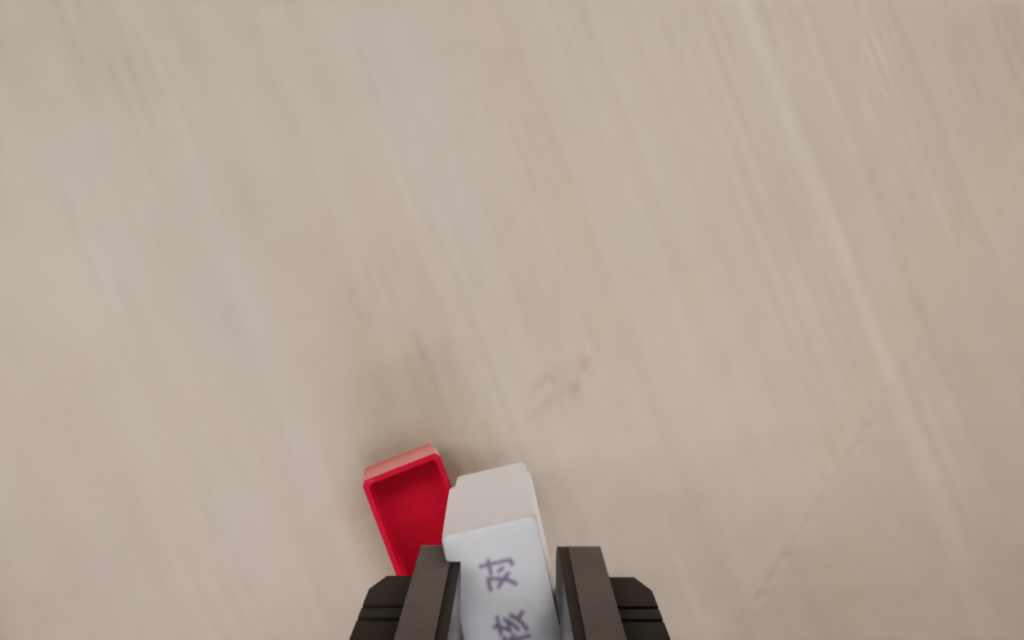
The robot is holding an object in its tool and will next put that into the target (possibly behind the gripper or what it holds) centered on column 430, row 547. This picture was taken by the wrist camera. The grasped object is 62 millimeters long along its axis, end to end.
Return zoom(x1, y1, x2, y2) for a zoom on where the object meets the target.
zoom(350, 150, 840, 640)
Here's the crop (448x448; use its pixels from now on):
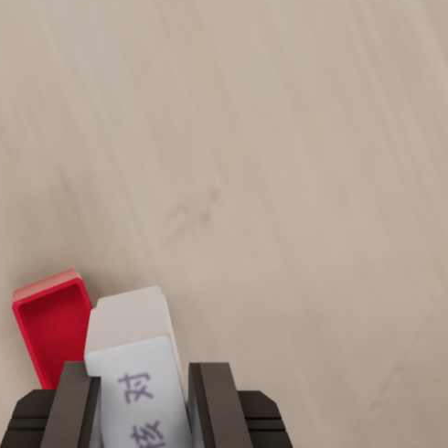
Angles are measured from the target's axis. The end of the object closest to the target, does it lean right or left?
It leans right.
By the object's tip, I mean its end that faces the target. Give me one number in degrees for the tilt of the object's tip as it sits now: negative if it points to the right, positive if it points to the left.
-7°
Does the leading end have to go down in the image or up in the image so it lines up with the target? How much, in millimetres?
down, 0.2 mm
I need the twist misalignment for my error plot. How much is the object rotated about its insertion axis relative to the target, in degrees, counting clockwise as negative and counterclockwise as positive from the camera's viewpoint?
-8°
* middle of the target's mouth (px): (73, 363)
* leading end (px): (144, 364)
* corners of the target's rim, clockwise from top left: (15, 306), (78, 281), (130, 420), (68, 446)
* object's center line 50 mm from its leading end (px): (147, 424)
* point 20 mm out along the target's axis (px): (78, 383)
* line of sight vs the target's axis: 12°
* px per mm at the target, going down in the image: 4.3
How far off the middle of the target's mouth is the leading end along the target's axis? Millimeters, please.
Unclear when looking along the axis: roughly 0 to 7 mm. A side view would settle it.
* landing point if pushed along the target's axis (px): (142, 360)
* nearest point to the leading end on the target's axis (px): (74, 367)
